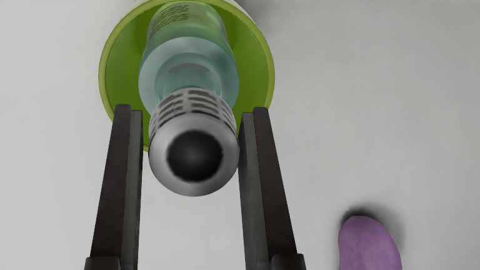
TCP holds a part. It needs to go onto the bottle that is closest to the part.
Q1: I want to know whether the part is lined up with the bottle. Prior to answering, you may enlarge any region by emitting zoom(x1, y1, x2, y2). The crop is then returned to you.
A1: zoom(120, 50, 300, 230)
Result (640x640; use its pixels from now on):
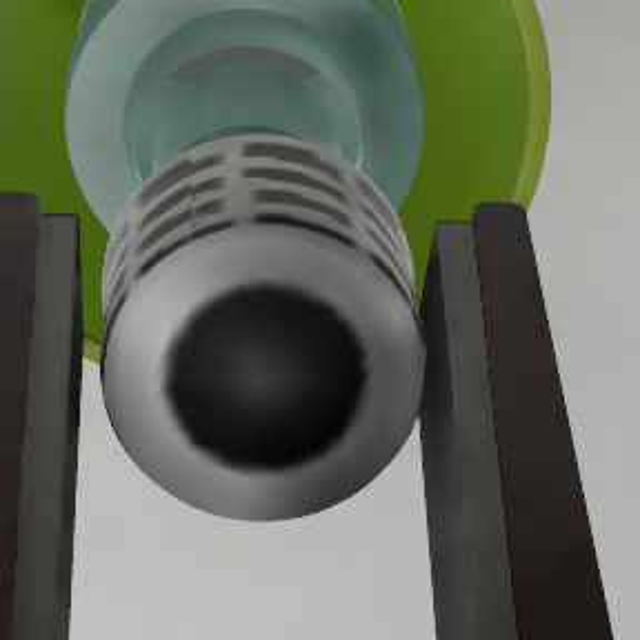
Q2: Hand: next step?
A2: Swing the part's rear end 4 deg away from the camera, pivoting on its leading end. Shift the part 2.0 mm away from the camera. Then guide it straight on.
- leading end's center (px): (258, 284)
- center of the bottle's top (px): (250, 222)
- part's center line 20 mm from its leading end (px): (265, 364)
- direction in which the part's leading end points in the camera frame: [-0.10, -0.32, 0.94]
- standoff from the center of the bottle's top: 20.6 mm
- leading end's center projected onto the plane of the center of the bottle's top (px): (253, 203)
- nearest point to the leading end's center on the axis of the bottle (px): (255, 304)
